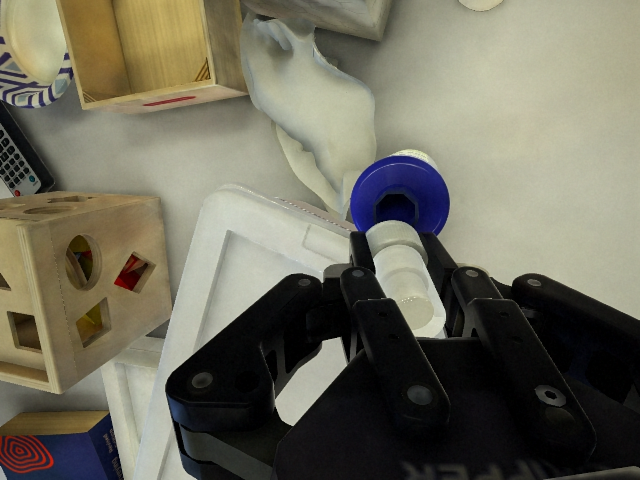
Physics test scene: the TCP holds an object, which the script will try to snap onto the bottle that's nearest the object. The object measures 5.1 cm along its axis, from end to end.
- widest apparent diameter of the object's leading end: 61 px
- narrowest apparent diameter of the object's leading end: 51 px
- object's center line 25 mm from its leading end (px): (400, 278)
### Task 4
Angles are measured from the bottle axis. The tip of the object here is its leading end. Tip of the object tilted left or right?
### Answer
Left
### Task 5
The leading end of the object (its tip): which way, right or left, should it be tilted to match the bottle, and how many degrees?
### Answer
Right, 15°
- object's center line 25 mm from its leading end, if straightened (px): (384, 263)
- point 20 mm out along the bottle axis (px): (392, 222)
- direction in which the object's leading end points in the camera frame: [0.00, -0.49, 0.87]
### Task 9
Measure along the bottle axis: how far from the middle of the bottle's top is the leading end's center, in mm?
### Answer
Hard to tell from nearly end-on: about 1 to 19 mm. A look from the side would help.
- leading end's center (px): (389, 246)
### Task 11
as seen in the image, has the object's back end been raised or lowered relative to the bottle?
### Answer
it's been lowered.
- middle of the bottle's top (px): (395, 213)
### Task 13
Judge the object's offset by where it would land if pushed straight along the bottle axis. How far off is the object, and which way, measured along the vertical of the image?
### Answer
15.0 mm toward the bottom
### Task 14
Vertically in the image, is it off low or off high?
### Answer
Low
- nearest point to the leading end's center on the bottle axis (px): (394, 215)
